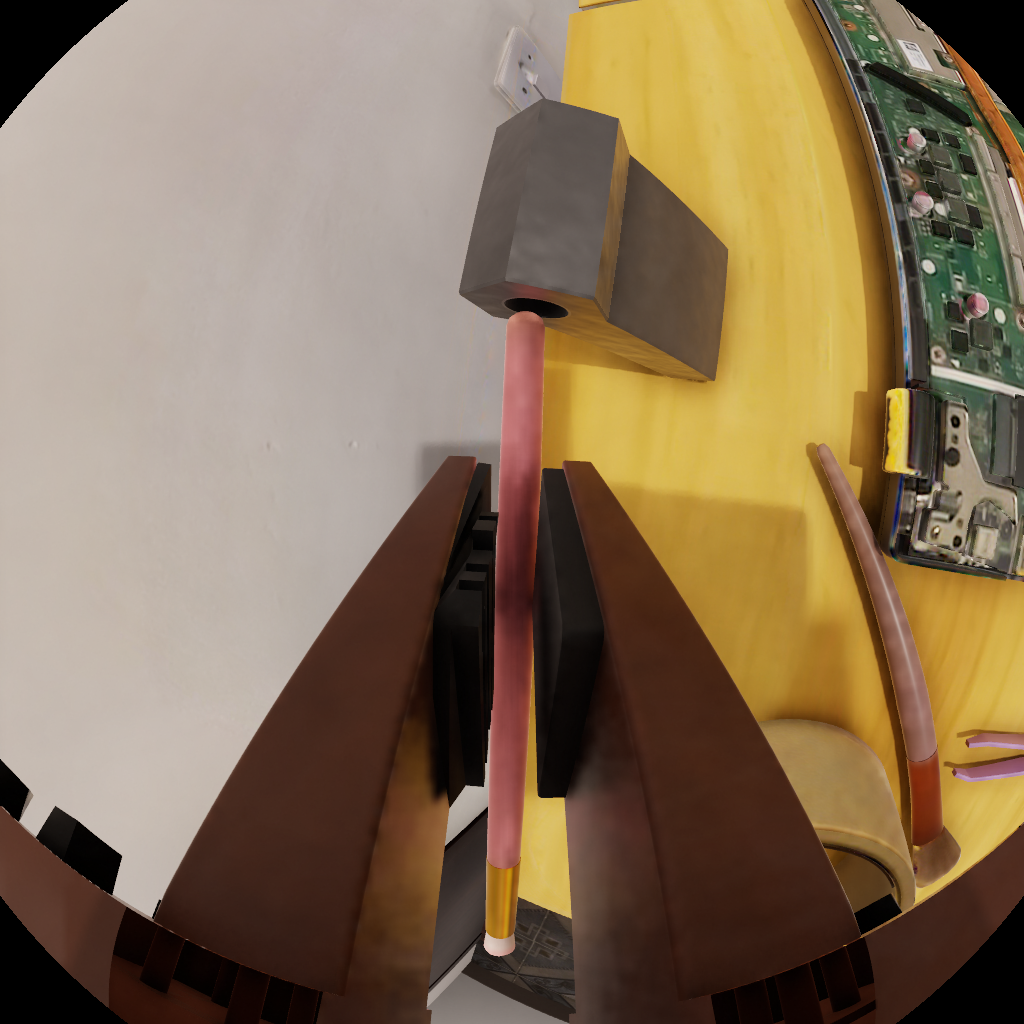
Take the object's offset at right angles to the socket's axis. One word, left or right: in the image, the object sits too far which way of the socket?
left
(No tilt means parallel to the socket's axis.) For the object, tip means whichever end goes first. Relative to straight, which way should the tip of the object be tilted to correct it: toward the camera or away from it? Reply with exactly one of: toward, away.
toward
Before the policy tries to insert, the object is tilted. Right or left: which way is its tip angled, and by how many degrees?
Left, 7 degrees
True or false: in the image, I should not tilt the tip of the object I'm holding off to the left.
True
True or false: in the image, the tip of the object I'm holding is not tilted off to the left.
False
